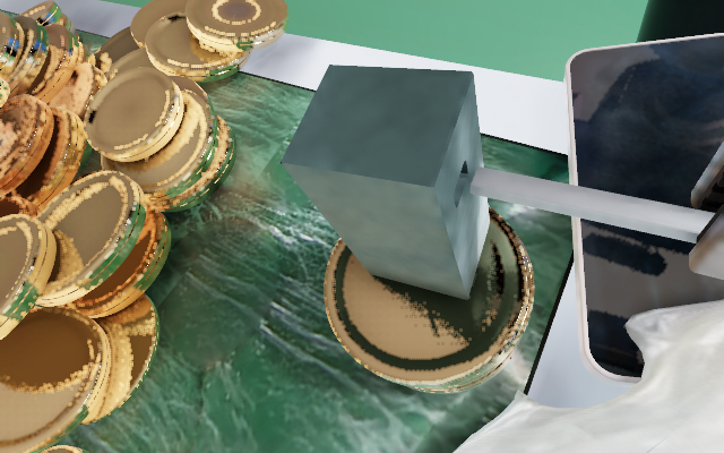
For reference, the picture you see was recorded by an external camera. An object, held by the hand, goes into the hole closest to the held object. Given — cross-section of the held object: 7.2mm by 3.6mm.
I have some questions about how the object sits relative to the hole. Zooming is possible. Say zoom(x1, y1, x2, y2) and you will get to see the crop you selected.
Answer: zoom(420, 100, 590, 270)
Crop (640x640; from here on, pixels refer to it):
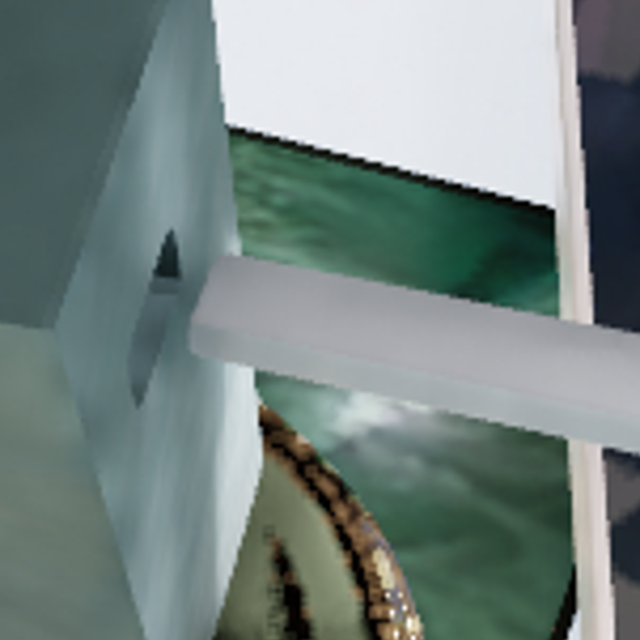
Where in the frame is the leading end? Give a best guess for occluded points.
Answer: [200, 301]
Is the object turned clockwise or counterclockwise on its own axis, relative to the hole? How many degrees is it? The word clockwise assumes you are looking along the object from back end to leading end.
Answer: clockwise, 12°
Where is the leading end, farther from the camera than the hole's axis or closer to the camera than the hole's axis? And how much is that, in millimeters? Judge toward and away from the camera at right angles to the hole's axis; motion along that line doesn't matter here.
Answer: farther, 4.3 mm
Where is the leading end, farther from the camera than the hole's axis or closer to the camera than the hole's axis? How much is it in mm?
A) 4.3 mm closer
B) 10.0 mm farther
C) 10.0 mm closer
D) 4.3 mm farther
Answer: D
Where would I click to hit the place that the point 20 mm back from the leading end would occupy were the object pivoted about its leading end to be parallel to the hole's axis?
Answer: [522, 350]
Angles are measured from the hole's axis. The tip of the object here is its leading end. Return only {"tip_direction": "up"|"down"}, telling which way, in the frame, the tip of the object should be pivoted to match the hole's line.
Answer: {"tip_direction": "down"}
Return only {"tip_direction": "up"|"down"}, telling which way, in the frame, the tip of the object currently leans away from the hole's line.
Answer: {"tip_direction": "up"}
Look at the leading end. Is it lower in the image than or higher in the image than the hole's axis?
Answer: higher
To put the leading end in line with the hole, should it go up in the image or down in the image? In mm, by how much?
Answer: down, 1.6 mm
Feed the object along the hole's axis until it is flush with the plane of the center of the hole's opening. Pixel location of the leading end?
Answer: [173, 297]
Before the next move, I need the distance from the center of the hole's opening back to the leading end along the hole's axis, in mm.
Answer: 1.8 mm
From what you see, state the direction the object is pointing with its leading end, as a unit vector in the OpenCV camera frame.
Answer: [-0.90, -0.25, 0.37]
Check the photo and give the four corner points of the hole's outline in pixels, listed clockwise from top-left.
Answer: [172, 216], [182, 279], [138, 418], [124, 361]
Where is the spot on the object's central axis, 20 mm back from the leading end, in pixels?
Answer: [518, 368]
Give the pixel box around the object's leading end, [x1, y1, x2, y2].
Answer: [184, 250, 215, 352]
